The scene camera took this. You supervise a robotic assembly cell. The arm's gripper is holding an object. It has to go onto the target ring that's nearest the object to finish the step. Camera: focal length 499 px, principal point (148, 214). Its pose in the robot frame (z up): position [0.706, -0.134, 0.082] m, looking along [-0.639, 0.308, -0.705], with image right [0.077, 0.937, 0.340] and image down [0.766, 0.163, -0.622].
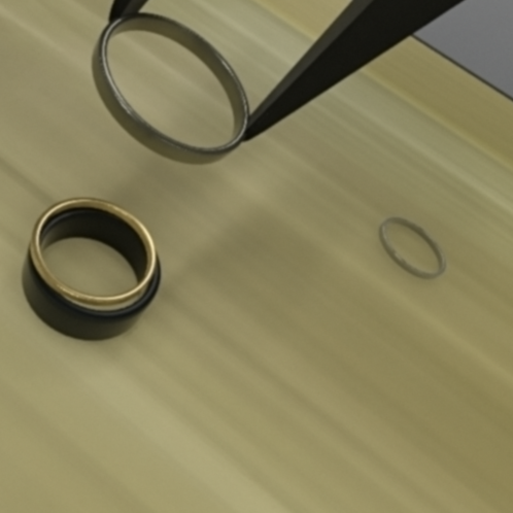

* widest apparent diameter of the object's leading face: 174 px
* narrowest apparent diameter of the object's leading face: 108 px
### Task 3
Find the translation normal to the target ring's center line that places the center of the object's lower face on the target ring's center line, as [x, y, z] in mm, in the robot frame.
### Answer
[0.2, -0.4, 0.0]
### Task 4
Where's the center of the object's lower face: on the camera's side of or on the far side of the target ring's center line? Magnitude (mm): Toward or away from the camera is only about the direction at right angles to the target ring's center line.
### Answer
far side, 0.3 mm
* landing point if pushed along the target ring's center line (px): (98, 244)
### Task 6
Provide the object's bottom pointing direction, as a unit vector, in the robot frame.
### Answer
[-0.18, -0.15, -0.97]
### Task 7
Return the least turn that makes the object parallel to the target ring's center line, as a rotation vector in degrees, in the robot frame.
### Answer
[9, -10, 0]
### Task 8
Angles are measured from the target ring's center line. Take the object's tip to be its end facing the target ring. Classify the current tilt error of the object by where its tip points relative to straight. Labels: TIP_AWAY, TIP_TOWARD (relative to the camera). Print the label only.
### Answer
TIP_AWAY
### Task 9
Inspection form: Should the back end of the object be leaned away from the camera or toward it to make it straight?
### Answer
The back end should be leaned 7° away from the camera.
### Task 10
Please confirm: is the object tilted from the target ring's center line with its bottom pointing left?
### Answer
yes
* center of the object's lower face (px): (169, 92)
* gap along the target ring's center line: 32.0 mm
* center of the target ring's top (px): (96, 245)
